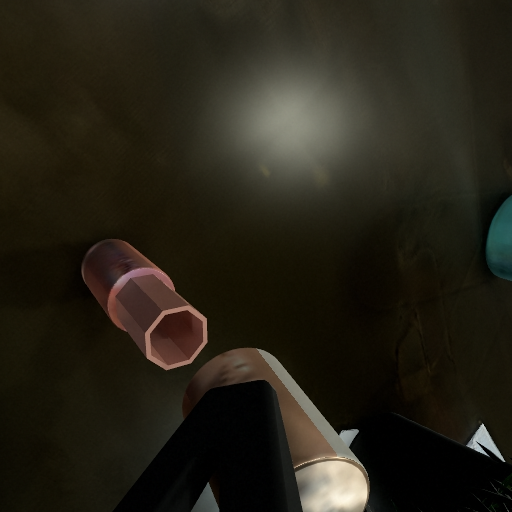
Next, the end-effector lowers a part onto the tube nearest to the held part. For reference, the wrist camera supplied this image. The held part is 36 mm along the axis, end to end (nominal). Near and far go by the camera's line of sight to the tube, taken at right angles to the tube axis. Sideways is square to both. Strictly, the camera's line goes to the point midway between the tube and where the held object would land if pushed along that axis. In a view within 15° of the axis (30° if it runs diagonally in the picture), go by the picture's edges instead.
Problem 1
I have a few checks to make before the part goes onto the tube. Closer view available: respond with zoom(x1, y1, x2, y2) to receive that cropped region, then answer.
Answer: zoom(100, 260, 300, 460)
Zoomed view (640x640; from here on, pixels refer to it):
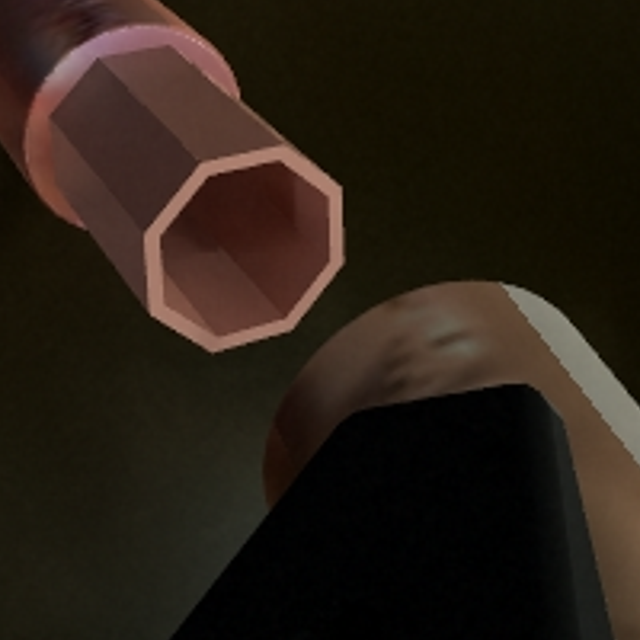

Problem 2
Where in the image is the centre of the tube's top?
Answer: x=248, y=249

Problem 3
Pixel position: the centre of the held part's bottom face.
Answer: x=431, y=430

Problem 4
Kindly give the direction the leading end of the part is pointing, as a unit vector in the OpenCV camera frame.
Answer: [-0.39, -0.34, 0.86]

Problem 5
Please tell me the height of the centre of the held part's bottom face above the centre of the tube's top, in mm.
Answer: 34.4 mm

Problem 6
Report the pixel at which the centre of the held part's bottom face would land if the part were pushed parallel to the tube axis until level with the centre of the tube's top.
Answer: x=254, y=244
